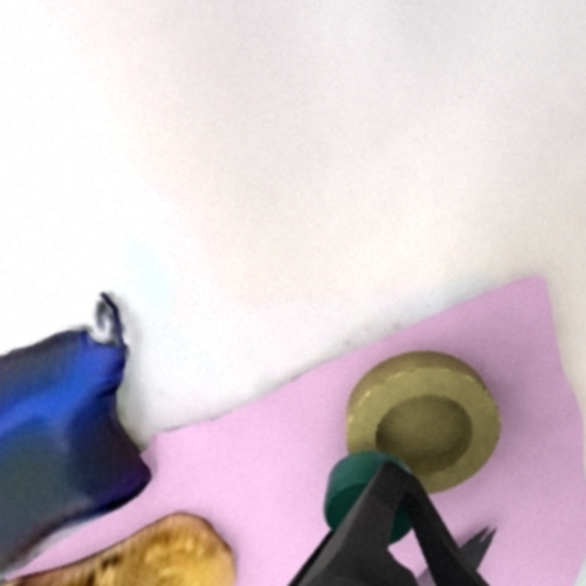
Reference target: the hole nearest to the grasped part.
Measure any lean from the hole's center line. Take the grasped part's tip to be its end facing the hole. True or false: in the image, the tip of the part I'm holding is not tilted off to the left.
True
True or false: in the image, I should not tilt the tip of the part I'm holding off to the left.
False
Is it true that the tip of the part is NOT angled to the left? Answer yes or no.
yes
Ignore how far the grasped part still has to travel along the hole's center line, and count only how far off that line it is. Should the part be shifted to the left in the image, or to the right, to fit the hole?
It should be shifted to the right.
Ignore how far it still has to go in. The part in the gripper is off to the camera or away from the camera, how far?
Away from the camera, 15.0 mm.
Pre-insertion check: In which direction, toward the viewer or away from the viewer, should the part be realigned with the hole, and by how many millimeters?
Toward the viewer, 15.0 mm
